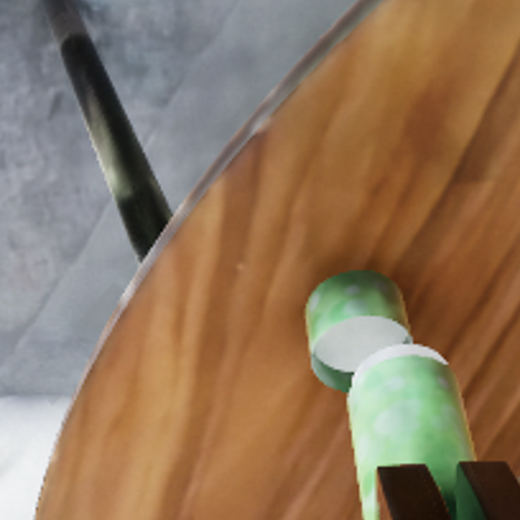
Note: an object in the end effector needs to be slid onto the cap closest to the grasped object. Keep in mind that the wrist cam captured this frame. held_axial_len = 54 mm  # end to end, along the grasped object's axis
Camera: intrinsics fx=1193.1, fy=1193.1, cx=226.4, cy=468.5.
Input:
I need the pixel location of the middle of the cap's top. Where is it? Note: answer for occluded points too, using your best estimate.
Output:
(359, 338)

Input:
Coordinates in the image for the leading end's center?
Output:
(399, 376)

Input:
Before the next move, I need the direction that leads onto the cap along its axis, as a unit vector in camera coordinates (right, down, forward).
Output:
[-0.04, -0.74, 0.68]

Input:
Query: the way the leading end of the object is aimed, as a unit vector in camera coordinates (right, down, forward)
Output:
[-0.04, -0.74, 0.67]

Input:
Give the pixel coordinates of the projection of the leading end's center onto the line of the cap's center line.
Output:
(372, 409)

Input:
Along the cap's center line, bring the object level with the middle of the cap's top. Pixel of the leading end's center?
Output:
(384, 305)

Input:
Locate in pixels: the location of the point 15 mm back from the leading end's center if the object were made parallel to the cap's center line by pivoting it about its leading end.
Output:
(412, 442)

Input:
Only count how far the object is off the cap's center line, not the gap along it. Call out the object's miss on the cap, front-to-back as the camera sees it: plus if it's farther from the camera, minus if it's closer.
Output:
-6.4 mm

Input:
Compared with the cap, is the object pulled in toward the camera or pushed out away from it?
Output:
Pulled in

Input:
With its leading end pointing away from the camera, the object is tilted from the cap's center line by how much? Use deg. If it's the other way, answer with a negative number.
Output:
-0.7
